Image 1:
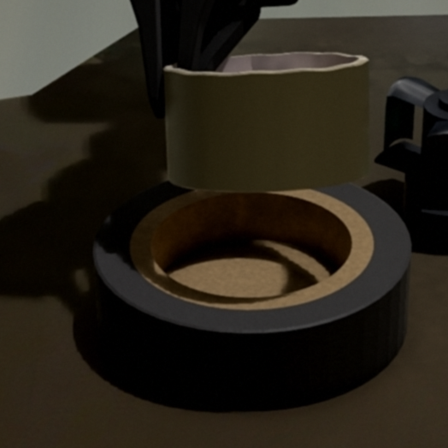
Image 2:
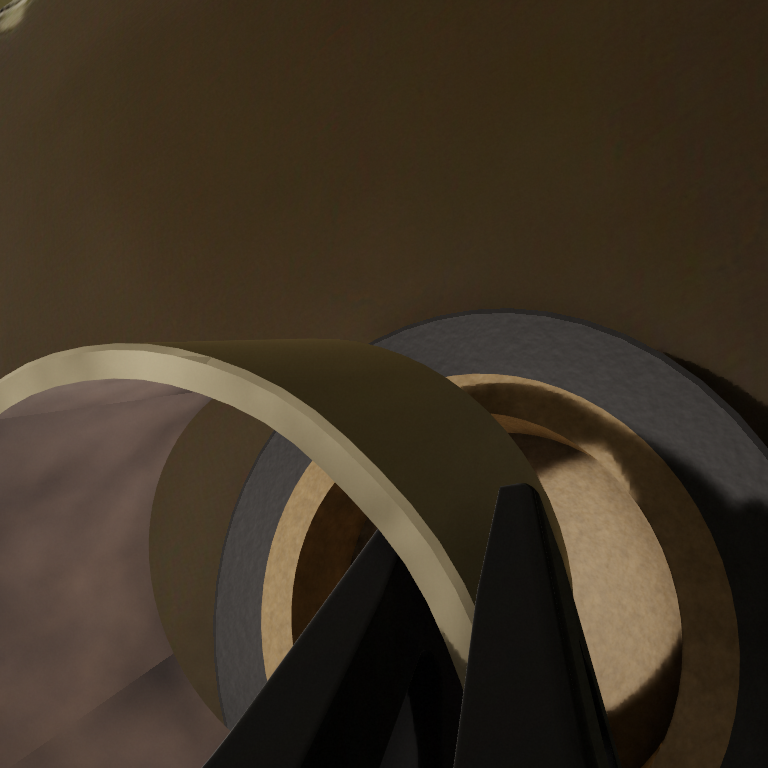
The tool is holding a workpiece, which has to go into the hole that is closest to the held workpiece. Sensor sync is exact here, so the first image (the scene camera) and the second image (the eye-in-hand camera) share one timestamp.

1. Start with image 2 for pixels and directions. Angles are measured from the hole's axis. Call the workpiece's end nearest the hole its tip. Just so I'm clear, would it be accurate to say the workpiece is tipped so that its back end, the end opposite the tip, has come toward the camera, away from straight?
Yes
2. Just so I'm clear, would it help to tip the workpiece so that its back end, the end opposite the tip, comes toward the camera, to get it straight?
No
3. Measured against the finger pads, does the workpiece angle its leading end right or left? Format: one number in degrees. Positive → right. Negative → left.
1
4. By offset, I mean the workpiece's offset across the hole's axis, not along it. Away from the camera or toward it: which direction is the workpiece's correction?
Toward the camera.
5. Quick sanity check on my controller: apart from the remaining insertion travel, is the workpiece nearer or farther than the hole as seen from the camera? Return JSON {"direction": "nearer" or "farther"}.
{"direction": "farther"}
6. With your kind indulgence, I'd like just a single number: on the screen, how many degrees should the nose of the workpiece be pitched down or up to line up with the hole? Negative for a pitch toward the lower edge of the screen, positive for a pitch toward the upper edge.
-20°
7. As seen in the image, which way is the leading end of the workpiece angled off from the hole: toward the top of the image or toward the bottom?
top
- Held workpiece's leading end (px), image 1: [268, 175]
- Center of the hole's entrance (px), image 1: [250, 242]
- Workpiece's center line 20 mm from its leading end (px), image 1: [267, 128]
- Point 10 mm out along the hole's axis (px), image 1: [250, 222]
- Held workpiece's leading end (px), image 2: [325, 579]
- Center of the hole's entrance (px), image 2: [458, 612]
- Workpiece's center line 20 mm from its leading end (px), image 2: [265, 626]
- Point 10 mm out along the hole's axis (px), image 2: [440, 615]
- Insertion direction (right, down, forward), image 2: [0.47, 0.24, 0.85]
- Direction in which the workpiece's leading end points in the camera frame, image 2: [0.36, -0.08, 0.93]
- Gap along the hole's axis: 38 mm
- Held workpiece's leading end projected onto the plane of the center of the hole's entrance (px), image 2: [418, 577]
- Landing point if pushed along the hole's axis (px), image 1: [268, 252]
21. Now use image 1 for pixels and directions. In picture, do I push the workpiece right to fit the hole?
No
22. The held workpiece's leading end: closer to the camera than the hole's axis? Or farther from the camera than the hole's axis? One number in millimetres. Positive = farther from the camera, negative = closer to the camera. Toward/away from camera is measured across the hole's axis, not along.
-9
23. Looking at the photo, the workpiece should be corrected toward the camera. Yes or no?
No
